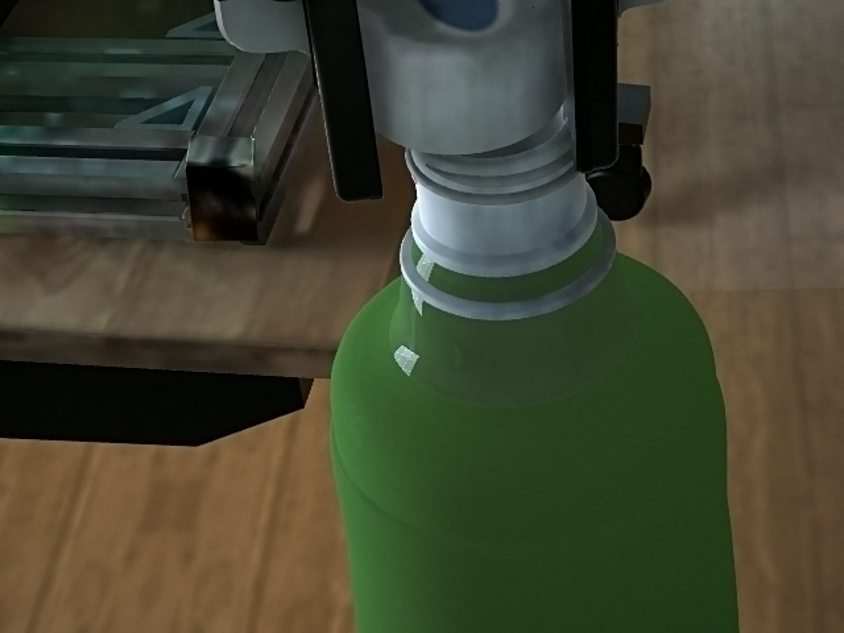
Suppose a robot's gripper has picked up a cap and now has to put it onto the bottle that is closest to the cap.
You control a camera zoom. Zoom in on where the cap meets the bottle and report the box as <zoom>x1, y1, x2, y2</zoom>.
<zoom>160, 0, 590, 430</zoom>
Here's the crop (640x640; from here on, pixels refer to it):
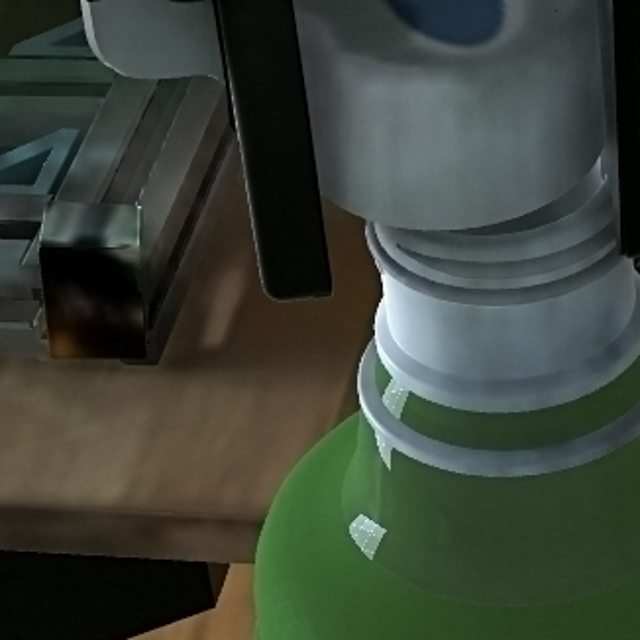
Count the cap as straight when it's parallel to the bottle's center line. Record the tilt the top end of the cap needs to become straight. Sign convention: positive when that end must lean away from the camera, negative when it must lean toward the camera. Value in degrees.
3°
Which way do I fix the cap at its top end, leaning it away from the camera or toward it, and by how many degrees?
Away from the camera, 3°
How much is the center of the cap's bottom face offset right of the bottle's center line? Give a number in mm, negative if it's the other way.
-3.9
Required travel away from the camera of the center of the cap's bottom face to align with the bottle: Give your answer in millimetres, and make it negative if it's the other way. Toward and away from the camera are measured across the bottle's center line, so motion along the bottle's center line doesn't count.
+2.3
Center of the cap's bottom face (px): (454, 137)
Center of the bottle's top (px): (496, 169)
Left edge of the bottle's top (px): (367, 183)
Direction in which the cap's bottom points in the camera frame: [0.10, 0.74, 0.67]
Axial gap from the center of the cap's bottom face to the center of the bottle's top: 5.7 mm
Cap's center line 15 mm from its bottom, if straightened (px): (440, 4)
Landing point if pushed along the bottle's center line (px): (459, 186)
